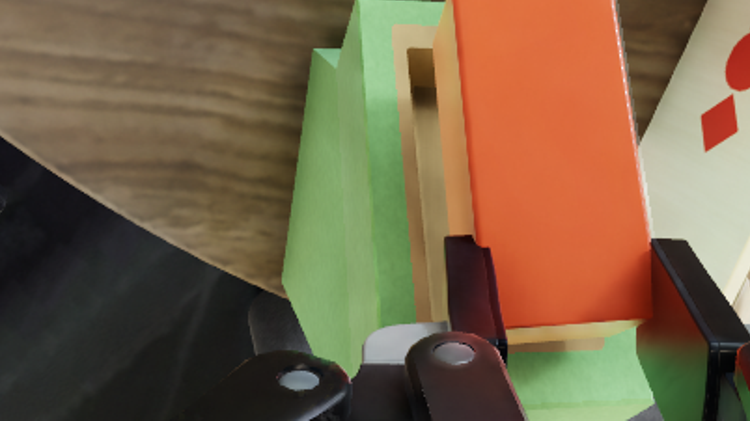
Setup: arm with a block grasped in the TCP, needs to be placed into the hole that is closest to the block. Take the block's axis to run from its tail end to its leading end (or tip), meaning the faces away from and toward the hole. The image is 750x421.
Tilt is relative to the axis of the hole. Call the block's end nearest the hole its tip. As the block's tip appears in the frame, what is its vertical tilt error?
Tip tilted up

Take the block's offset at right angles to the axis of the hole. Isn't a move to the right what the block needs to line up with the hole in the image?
No

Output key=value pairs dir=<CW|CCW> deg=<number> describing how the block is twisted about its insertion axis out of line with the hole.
dir=CCW deg=2

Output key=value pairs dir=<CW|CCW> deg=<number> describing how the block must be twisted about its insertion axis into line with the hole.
dir=CW deg=2

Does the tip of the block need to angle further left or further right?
Further left

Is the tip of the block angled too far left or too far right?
Too far right

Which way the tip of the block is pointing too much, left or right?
It points too much to the right.

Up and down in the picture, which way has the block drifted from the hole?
Down

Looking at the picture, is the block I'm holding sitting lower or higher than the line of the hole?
lower
